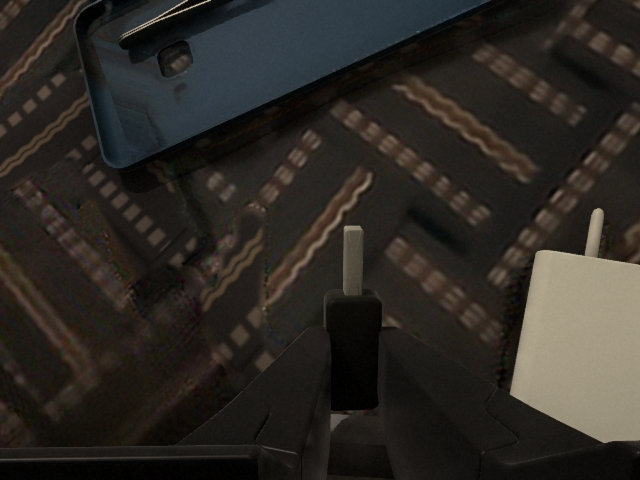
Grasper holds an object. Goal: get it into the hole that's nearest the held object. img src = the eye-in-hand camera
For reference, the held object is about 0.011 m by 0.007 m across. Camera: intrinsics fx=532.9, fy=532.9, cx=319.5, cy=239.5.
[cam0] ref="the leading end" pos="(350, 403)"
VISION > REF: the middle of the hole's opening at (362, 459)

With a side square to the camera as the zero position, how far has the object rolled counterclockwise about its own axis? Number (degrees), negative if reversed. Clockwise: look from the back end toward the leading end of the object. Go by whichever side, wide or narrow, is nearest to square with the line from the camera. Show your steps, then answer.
Across its leading end, its midline runs from (324, 404) to (377, 402)
Square to the camera, that would run from (324, 402) to (377, 404)
So it's rolled about 7° counterclockwise
Answer: +7
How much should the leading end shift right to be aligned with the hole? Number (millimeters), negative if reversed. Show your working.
Leading end at (350, 403), hole at (362, 459)
Gap along the axis ≈ 6.2 mm
Pushed straight in, it lands at (350, 430)
Its miss has a component of 12.5 px left
Scale that way ≈ 5.03 px/mm
Offset = 12.5 / 5.03 = 2.5 mm
Answer: +2.5
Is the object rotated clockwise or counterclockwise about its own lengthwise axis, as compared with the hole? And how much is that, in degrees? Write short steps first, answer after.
Across its leading end, its midline runs from (324, 404) to (377, 402)
Matched to the hole, that would run from (324, 402) to (377, 404)
So it's rolled about 8° counterclockwise
Answer: counterclockwise, 8°
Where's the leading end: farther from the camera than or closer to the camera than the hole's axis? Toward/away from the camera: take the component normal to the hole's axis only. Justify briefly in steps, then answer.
Leading end at (350, 403), hole at (362, 459)
Gap along the axis ≈ 6.2 mm
Pushed straight in, it lands at (350, 430)
Its miss has a component of 28.5 px farther from the camera
Scale that way ≈ 2.93 px/mm
Offset = 28.5 / 2.93 = 9.7 mm
Answer: farther
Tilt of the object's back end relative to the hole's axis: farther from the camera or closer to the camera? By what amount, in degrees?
closer, 1°
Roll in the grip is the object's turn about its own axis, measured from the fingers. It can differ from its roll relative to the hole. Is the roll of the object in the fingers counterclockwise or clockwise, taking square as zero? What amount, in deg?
counterclockwise, 2°
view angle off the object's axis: 60°
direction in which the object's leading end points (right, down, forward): [0.00, 0.97, 0.23]
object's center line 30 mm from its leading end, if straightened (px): (354, 262)
